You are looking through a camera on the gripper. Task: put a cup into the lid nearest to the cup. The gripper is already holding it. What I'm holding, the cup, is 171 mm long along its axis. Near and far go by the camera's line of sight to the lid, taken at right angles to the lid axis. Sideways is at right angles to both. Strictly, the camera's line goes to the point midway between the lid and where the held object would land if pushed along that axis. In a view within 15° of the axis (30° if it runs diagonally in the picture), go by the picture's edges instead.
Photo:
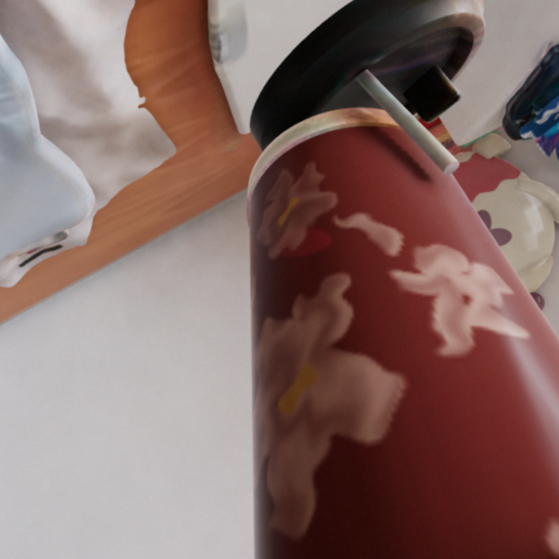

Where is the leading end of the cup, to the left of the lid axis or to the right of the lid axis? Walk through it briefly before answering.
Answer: Leading end at x=342, y=185, lid at x=384, y=103
Gap along the axis ≈ 18.5 mm
Pushed straight in, it lands at x=312, y=142
Its miss has a component of 81.0 px to the left
Scale that way ≈ 2.93 px/mm
Offset = 81.0 / 2.93 = 27.6 mm
So: Left

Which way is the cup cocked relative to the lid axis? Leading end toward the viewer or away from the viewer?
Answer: Away

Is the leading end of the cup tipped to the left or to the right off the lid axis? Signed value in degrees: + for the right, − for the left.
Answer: 10
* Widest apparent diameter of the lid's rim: 212 px
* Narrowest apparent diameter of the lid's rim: 63 px
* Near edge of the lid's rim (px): x=368, y=67
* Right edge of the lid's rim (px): x=473, y=39
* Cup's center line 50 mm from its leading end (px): x=378, y=308
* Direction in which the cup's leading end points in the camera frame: [-0.04, -0.66, 0.75]
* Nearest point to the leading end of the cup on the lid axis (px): x=415, y=143
